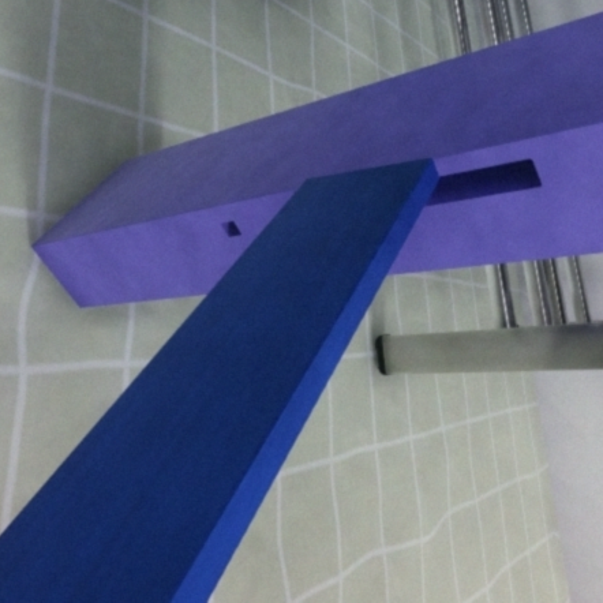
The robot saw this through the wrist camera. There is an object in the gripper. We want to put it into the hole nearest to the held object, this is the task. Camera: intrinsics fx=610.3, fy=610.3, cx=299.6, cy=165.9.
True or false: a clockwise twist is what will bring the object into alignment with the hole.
False
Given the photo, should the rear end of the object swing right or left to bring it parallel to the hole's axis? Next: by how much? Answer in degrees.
Right, 4.3°
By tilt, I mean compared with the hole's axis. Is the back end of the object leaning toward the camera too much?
Yes
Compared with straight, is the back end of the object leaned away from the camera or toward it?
Toward the camera
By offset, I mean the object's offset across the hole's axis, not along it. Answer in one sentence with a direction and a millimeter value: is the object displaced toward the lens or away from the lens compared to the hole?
It is displaced 7 mm toward the lens.
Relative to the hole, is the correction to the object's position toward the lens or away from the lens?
Away from the lens
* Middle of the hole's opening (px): (466, 185)
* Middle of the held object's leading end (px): (369, 178)
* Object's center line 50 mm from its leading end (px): (194, 423)
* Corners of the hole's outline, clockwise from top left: (398, 184), (531, 158), (542, 186), (410, 209)
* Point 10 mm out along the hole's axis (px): (456, 217)
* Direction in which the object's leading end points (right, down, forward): [0.45, -0.50, 0.74]
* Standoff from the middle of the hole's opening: 1.8 cm
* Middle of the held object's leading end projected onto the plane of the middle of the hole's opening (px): (398, 124)
